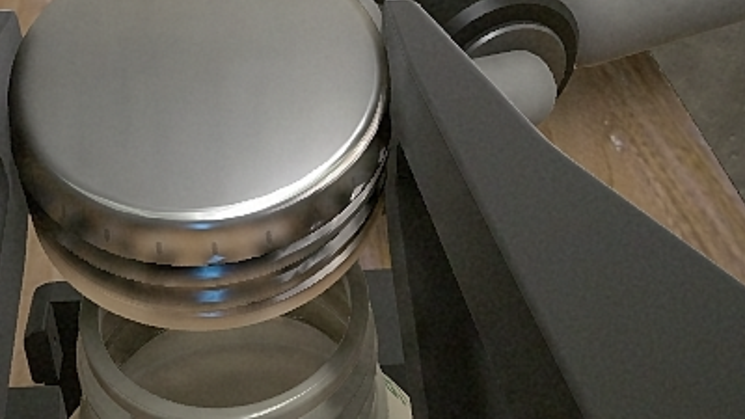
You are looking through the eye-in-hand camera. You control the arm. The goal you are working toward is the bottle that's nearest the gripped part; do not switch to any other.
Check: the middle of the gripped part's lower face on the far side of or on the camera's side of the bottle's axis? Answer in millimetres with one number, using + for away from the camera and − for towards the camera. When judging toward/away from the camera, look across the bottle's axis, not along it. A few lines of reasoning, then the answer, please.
Lower end at x=209, y=167, bottle at x=224, y=295
Gap along the axis ≈ 16.2 mm
Pushed straight on, it lands at x=218, y=270
Its miss has a component of 25.3 px away from the camera
Scale that way ≈ 6.66 px/mm
Offset = 25.3 / 6.66 = 3.8 mm
Answer: 3.8
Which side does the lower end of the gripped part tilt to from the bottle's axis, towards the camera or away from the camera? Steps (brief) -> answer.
If it were straight, the gripped part would be seen about 48° from end-on
It's seen about 37° from end-on
Its rear end leans 48 - 37 = 11° towards the camera, so its lower end points away from the camera
Answer: Away
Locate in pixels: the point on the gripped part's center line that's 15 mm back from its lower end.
x=200, y=75
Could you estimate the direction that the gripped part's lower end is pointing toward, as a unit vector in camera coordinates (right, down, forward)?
[0.00, 0.70, 0.71]
